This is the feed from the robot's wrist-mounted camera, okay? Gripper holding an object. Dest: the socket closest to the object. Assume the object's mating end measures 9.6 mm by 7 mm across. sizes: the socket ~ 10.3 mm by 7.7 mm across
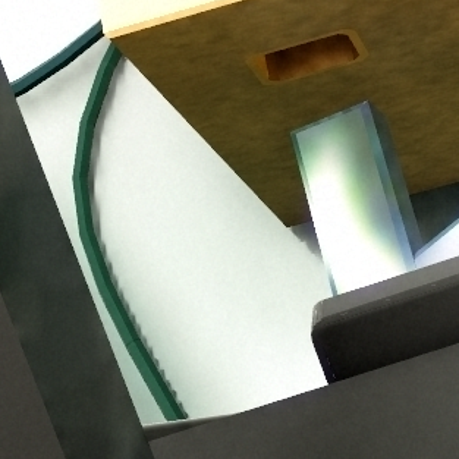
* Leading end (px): (338, 122)
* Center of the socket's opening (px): (308, 58)
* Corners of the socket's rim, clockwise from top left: (252, 58), (345, 31), (361, 58), (271, 83)
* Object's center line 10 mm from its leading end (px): (357, 209)
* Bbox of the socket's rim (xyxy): [252, 31, 361, 83]
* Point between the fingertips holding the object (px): (422, 441)
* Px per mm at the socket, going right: 9.4
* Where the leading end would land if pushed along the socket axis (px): (324, 56)
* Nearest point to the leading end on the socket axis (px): (321, 123)
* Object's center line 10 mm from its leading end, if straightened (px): (357, 210)

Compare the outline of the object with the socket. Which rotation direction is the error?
Counterclockwise

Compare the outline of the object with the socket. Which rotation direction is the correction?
Clockwise

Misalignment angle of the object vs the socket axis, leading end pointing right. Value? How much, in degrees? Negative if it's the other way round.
0

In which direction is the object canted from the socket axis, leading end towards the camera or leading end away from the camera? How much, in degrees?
1 deg away

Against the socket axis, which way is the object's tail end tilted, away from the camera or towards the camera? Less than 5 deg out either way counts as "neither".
neither

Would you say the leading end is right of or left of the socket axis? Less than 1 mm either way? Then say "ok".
Right
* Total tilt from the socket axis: 1 deg
